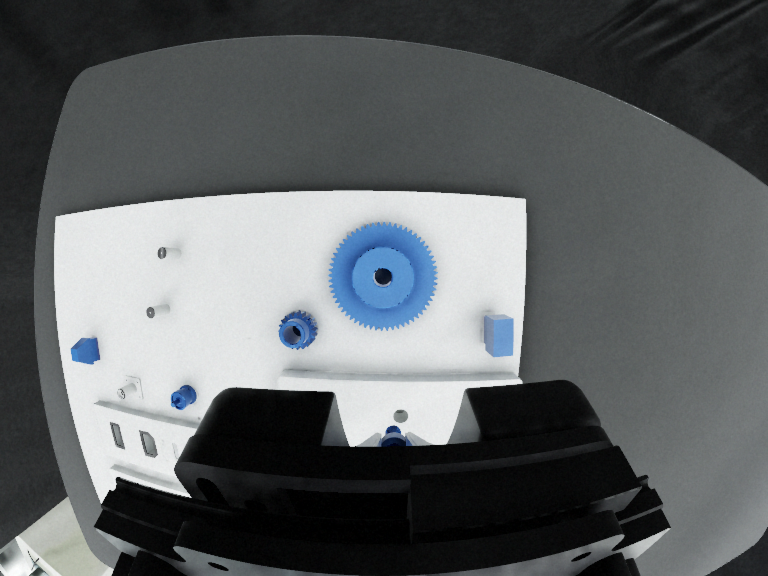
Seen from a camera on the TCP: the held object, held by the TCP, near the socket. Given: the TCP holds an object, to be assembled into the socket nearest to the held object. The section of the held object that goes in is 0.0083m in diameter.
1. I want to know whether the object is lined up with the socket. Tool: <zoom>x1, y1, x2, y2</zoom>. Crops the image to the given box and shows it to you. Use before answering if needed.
<zoom>330, 370, 440, 480</zoom>
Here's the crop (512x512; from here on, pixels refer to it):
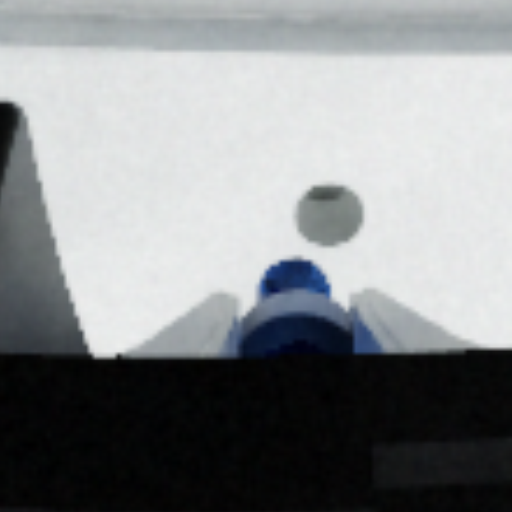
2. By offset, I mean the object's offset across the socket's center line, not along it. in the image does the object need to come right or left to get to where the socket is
right
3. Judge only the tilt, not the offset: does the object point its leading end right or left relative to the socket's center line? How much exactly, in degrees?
0.8° left
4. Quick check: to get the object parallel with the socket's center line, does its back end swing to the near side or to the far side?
Far side
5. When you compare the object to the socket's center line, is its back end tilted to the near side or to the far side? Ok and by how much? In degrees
10.7° to the near side
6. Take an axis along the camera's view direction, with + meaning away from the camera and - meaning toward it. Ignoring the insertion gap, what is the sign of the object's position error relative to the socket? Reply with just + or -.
-
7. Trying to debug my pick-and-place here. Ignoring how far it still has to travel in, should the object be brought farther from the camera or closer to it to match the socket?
Farther
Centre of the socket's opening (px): (329, 215)
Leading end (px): (293, 290)
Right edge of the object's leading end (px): (330, 287)
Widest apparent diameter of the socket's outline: 70 px
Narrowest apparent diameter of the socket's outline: 61 px
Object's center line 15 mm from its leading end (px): (296, 331)
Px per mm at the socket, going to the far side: 6.8
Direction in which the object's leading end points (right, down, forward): [0.01, 0.12, 0.99]
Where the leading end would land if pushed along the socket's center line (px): (289, 195)
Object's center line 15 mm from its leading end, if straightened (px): (296, 354)
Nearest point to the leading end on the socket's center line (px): (338, 312)
